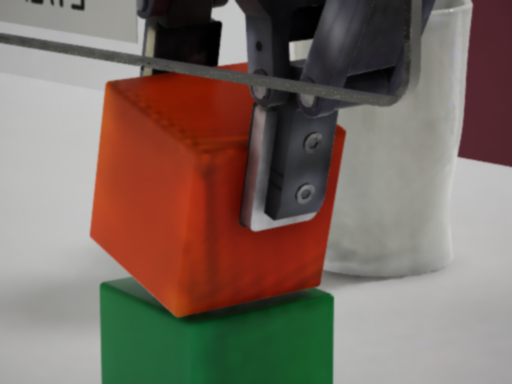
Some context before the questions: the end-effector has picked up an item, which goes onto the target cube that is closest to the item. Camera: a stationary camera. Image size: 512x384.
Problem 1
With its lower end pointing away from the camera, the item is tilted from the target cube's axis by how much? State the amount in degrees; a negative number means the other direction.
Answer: 13
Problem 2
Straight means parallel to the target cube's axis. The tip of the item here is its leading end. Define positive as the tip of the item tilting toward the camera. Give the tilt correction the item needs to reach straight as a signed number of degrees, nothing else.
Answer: 13
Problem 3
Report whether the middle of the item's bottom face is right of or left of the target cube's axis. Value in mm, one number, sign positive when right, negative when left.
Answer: -3.3
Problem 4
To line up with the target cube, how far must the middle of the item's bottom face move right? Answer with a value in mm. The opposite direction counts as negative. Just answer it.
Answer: 3.3
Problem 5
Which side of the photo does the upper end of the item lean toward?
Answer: The right.
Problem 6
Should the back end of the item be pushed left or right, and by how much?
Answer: Left, 7°
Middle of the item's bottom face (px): [203, 262]
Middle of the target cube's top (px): [215, 287]
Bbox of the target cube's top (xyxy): [96, 255, 337, 324]
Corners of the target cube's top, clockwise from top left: [96, 281], [235, 255], [337, 293], [193, 324]
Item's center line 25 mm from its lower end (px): [214, 185]
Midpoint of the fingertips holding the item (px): [221, 187]
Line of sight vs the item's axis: 61°
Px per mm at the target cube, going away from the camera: 1.0
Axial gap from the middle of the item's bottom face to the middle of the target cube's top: 7.4 mm
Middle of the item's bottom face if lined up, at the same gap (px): [215, 263]
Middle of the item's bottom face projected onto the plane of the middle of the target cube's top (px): [204, 286]
